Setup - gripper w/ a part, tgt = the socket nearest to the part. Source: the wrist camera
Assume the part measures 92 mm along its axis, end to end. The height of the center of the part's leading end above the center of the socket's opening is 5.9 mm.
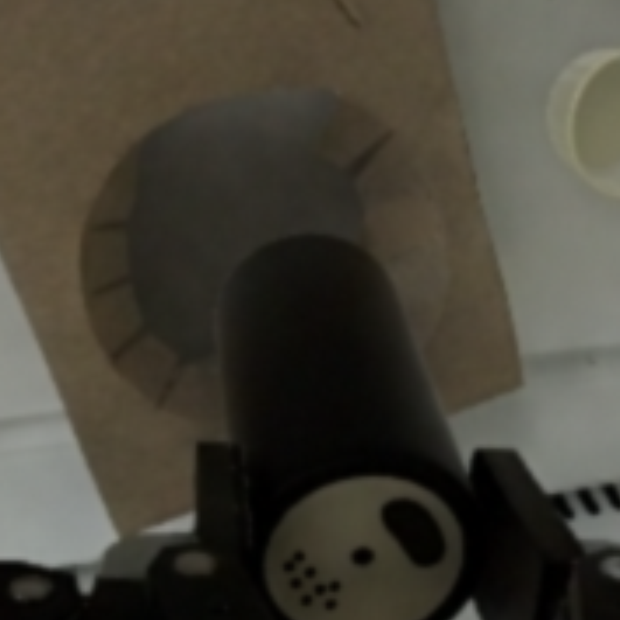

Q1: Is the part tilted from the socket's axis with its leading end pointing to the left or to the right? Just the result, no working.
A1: Right

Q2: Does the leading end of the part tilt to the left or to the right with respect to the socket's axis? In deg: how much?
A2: Right, 10°

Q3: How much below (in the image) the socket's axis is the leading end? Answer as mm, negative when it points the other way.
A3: 10.7

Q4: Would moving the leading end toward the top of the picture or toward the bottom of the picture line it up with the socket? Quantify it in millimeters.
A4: Up, 10.7 mm

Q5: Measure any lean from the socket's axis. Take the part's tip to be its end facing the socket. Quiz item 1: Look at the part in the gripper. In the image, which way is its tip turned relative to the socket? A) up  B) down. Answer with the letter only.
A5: A

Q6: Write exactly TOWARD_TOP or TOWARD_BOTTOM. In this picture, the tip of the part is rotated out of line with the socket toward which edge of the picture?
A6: TOWARD_TOP

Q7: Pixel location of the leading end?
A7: [307, 319]

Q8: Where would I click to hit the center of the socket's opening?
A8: [271, 265]

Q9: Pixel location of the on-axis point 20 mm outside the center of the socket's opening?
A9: [296, 294]

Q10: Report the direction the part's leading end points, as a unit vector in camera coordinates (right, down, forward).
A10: [0.02, -0.51, 0.86]

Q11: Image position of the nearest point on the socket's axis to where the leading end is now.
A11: [278, 273]

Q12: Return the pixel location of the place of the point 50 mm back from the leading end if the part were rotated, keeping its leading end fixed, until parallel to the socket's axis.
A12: [384, 415]

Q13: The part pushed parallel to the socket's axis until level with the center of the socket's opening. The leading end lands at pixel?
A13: [300, 310]
